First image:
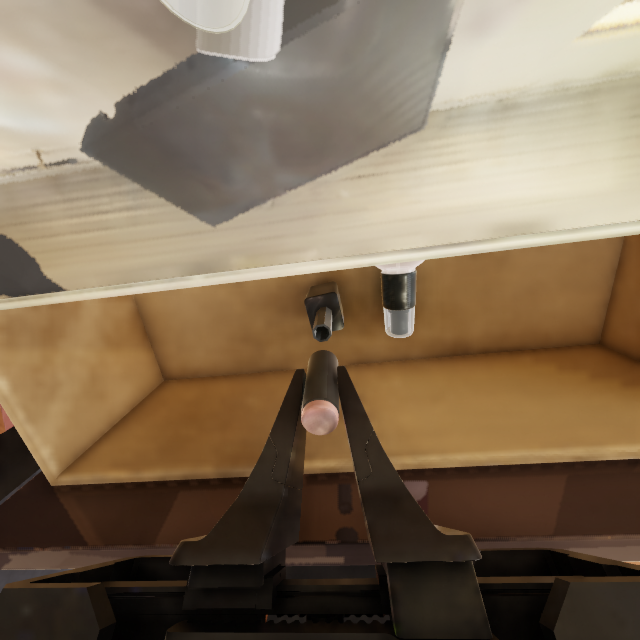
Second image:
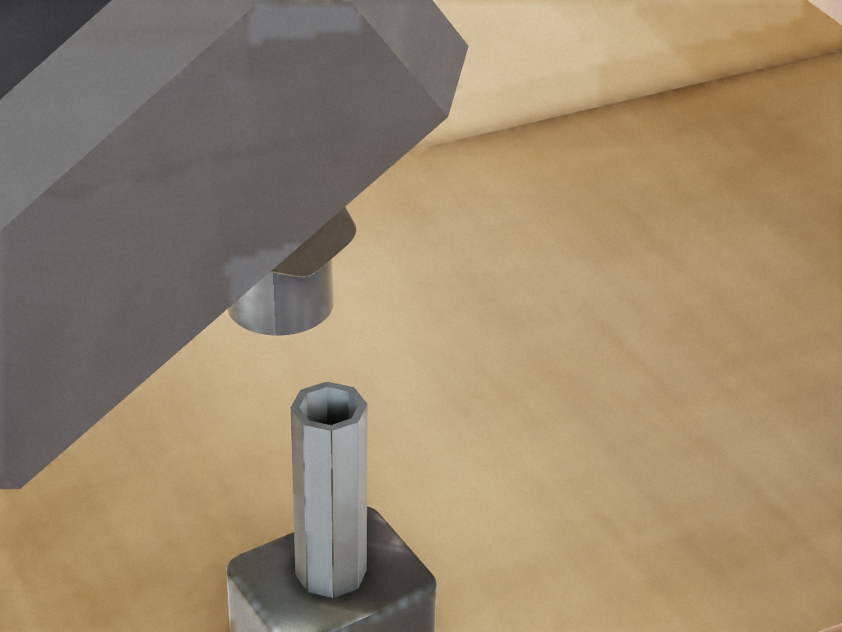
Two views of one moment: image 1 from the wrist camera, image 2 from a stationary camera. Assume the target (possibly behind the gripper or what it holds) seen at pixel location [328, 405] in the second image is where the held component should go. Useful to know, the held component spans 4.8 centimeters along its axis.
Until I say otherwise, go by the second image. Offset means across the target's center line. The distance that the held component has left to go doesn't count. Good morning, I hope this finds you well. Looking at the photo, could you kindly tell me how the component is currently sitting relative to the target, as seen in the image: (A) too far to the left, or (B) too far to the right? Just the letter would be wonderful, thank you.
A
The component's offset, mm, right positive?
-8 mm
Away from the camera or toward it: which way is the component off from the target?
toward
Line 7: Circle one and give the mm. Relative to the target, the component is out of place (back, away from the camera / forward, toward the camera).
Forward, toward the camera, 4 mm
